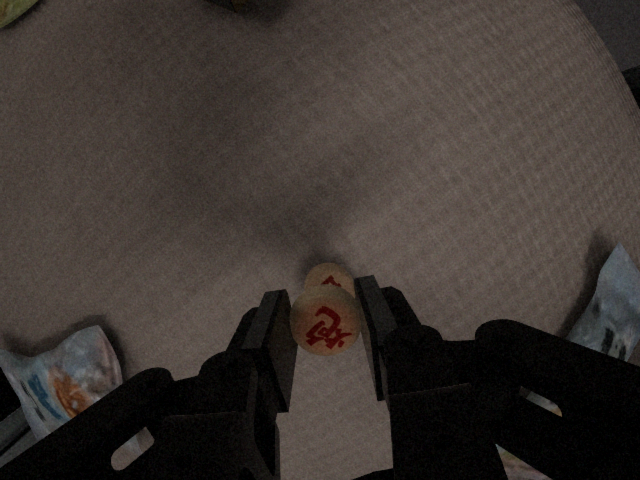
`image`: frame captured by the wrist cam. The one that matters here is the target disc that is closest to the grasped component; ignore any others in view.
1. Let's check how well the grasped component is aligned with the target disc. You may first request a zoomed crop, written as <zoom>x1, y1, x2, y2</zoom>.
<zoom>250, 230, 410, 390</zoom>
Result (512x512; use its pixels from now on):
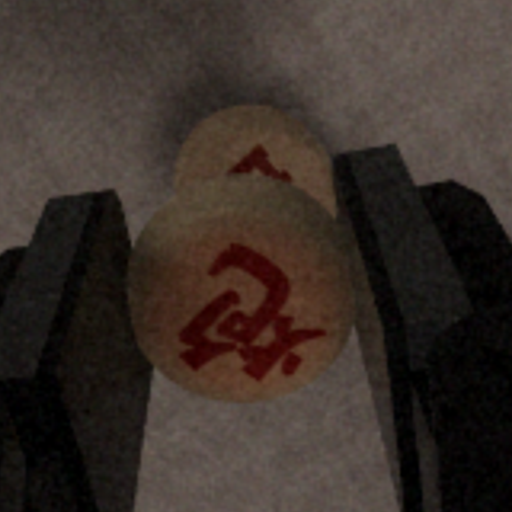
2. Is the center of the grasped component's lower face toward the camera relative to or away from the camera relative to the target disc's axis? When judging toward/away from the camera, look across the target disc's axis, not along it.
toward
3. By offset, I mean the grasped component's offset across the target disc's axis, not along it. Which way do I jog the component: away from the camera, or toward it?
away
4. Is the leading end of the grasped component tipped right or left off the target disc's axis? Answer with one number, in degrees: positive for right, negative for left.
0
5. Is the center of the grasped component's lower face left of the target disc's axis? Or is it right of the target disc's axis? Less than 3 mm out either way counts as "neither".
neither
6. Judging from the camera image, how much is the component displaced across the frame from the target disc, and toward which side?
2 mm toward the left
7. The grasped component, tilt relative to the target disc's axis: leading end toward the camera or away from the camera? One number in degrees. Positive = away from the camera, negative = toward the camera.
-5
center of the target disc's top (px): (257, 207)
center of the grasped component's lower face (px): (241, 267)
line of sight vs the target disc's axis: 18°
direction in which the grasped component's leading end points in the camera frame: [0.01, -0.23, 0.97]
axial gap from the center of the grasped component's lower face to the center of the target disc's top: 0.036 m
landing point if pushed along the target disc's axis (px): (241, 176)
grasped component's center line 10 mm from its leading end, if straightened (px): (241, 303)
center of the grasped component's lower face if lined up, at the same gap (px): (262, 305)
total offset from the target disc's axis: 0.005 m
